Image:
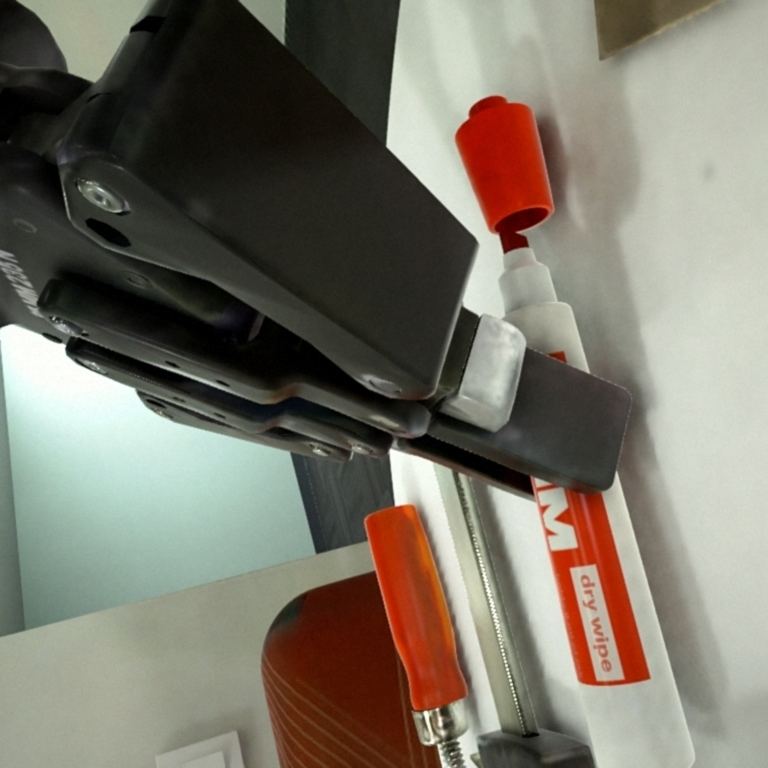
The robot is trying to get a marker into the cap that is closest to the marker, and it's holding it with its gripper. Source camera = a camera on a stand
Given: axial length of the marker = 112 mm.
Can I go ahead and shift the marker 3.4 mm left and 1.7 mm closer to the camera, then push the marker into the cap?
Not yet. That move goes the wrong way. Move the marker 3.4 mm right and 1.7 mm closer to the camera. Then slide it straight in.
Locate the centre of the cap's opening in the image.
(521, 220)
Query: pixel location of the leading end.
(507, 230)
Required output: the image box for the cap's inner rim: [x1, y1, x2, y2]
[494, 207, 548, 233]
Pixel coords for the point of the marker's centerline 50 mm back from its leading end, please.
(562, 450)
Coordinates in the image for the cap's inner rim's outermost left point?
(494, 229)
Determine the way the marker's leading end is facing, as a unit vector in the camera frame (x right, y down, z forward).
[-0.20, -0.96, 0.20]
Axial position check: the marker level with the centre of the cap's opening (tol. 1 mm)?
yes
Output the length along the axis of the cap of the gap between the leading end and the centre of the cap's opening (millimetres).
0.6 mm
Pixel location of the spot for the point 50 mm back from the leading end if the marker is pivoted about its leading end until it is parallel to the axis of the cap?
(570, 448)
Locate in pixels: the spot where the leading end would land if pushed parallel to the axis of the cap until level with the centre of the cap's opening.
(507, 228)
